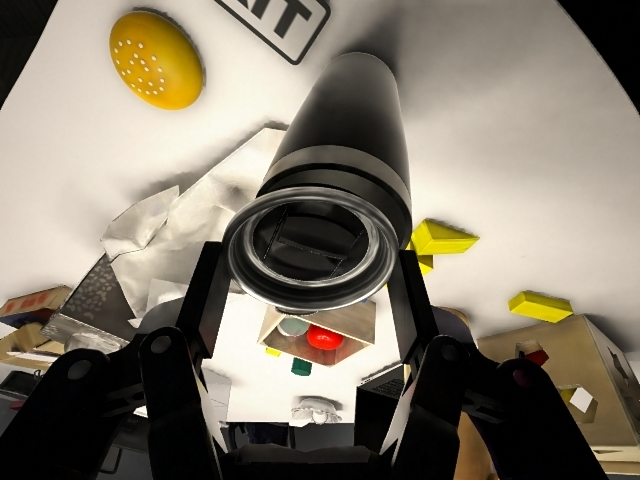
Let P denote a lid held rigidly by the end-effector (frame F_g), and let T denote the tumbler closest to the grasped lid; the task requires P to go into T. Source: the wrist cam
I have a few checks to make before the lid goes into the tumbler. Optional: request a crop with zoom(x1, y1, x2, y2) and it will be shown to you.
zoom(180, 80, 490, 390)
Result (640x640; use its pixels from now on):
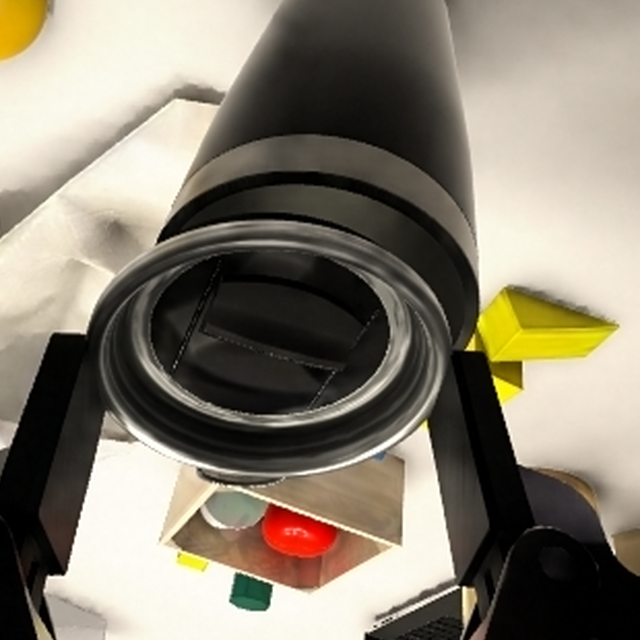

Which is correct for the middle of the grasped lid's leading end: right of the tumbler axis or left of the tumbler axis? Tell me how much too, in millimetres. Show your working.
Leading end at [270, 337], tumbler at [309, 310]
Gap along the axis ≈ 9.3 mm
Pushed straight in, it lands at [278, 305]
Its miss has a component of 32.1 px left
Scale that way ≈ 4.6 px/mm
Offset = 32.1 / 4.6 = 7.0 mm
Answer: left, 7.0 mm

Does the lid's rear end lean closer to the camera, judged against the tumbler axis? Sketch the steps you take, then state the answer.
Leading end at [270, 337]
10 mm back along its center line: [269, 373]
If it were straight, that would be at [261, 375]
The difference has a component of 2.6 px closer to the camera
At about 3.0 px/mm, that's 2.6 / 3.0 = 0.9 mm
Its rear end leans asin(0.9 / 10) = 5° that way, so its leading end points farther from the camera
Answer: yes

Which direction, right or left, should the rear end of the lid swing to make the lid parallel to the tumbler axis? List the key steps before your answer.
Leading end at [270, 337]
10 mm back along its center line: [269, 373]
If it were straight, that would be at [261, 375]
The difference has a component of 7.5 px right
At about 5.07 px/mm, that's 7.5 / 5.07 = 1.5 mm
Its rear end leans asin(1.5 / 10) = 9° that way, so its leading end points left
Answer: left

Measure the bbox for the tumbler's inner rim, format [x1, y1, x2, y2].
[163, 184, 465, 398]

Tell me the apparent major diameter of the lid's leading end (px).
312 px

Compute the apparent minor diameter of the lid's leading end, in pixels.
221 px

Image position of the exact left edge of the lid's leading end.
[113, 321]

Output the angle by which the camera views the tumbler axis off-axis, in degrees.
47 degrees

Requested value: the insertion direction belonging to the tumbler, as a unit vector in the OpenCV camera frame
[0.16, -0.74, 0.65]
